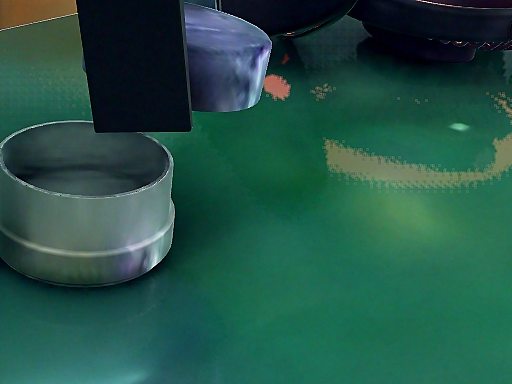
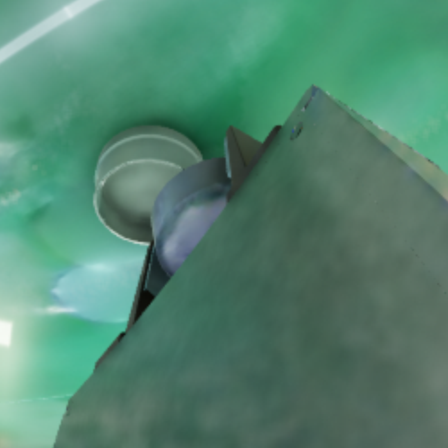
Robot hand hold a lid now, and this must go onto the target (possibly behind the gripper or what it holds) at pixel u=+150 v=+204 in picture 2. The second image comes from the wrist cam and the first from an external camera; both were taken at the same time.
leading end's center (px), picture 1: (172, 77)
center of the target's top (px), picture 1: (85, 156)
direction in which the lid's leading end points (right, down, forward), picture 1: [-0.21, 0.89, 0.39]
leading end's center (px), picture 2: (219, 214)
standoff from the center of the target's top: 22 mm
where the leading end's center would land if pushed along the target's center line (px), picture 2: (213, 186)
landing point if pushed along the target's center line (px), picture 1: (167, 136)
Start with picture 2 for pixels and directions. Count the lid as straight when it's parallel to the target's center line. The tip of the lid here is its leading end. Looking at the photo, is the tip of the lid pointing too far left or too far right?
It's pointing too far left.
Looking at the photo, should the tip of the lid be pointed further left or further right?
It should be pointed further right.
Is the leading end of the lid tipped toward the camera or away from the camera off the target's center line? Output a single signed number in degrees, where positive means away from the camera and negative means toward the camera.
1
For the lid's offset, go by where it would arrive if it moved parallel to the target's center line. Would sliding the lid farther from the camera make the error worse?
No
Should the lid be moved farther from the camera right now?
Yes
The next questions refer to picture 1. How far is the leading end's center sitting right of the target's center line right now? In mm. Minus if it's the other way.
27
